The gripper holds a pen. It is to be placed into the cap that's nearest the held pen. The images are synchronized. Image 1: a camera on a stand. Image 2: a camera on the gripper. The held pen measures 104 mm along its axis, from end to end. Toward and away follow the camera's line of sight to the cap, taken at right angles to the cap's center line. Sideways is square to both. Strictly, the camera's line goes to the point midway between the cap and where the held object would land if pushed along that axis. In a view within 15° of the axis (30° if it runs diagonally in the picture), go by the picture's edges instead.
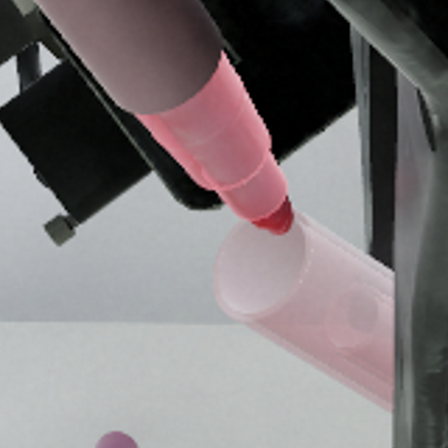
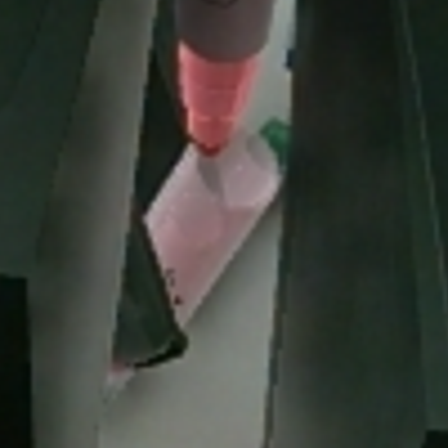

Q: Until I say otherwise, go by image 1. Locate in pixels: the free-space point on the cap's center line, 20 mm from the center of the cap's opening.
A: (128, 179)
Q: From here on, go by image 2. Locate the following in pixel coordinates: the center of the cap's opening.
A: (235, 164)
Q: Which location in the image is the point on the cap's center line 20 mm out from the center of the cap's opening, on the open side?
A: (290, 82)
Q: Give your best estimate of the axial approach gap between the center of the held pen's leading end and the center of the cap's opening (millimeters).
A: 1
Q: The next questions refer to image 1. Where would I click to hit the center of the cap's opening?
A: (261, 261)
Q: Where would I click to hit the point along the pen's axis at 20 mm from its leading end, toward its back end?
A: (197, 105)
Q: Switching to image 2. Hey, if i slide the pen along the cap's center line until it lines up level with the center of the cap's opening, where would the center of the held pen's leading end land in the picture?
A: (205, 156)
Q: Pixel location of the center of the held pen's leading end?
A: (207, 153)
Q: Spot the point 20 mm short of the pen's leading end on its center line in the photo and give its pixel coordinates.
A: (218, 59)
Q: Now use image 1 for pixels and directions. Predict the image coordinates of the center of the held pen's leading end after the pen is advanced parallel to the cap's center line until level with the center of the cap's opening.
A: (289, 231)
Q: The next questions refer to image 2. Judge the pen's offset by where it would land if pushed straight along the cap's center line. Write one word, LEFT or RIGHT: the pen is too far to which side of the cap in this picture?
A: LEFT
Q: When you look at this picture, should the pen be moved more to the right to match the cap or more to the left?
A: right
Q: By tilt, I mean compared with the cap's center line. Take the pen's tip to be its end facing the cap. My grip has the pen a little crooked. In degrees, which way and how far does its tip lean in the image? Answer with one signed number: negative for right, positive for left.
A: -14°
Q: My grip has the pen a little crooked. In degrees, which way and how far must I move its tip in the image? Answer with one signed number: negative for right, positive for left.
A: 14°
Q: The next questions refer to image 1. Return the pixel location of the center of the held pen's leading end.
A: (285, 227)
